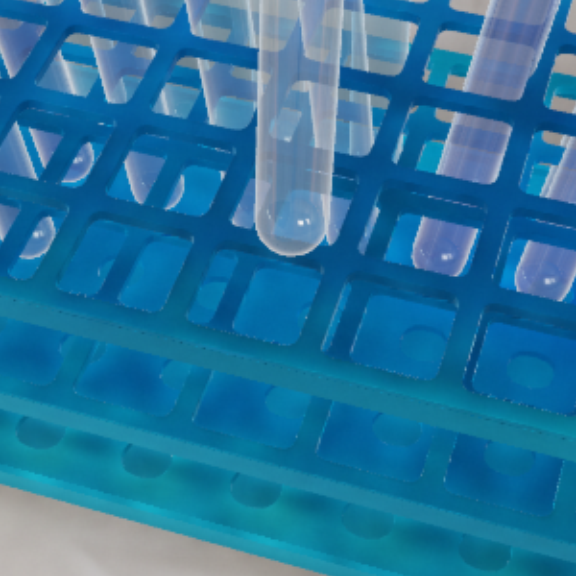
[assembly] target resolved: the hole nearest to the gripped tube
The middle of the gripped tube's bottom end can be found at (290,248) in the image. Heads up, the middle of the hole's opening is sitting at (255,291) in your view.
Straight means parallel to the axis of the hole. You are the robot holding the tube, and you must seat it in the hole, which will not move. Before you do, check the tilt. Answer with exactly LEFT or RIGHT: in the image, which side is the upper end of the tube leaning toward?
RIGHT
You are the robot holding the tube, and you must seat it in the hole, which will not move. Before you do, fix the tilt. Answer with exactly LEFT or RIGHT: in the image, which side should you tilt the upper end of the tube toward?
LEFT
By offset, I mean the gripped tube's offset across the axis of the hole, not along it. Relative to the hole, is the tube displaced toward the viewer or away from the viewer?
Away from the viewer
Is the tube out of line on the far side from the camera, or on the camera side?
On the far side from the camera, 3.8 mm.
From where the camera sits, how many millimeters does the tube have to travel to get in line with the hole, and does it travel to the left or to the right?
5.8 mm, to the left
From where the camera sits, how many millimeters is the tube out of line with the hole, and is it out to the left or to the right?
5.8 mm, to the right
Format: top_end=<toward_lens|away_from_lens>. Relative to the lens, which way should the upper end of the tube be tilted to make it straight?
top_end=toward_lens
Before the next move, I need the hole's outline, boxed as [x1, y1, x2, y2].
[181, 237, 327, 347]
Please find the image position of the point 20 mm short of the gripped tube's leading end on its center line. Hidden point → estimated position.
(295,143)
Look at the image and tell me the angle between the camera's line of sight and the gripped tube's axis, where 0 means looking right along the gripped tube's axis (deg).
52.5
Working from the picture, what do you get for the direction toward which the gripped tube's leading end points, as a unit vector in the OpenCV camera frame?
[-0.03, 0.76, 0.64]
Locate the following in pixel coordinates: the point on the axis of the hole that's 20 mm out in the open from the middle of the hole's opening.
(252,206)
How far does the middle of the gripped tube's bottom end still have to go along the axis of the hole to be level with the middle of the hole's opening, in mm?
5.9 mm
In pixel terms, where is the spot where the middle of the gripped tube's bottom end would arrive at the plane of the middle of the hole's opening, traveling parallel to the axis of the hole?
(290,272)
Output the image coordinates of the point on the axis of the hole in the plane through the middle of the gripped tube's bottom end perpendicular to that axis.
(254,267)
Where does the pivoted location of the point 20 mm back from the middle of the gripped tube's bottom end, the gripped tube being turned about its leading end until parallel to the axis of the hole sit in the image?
(290,160)
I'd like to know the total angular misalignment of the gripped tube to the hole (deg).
11.5
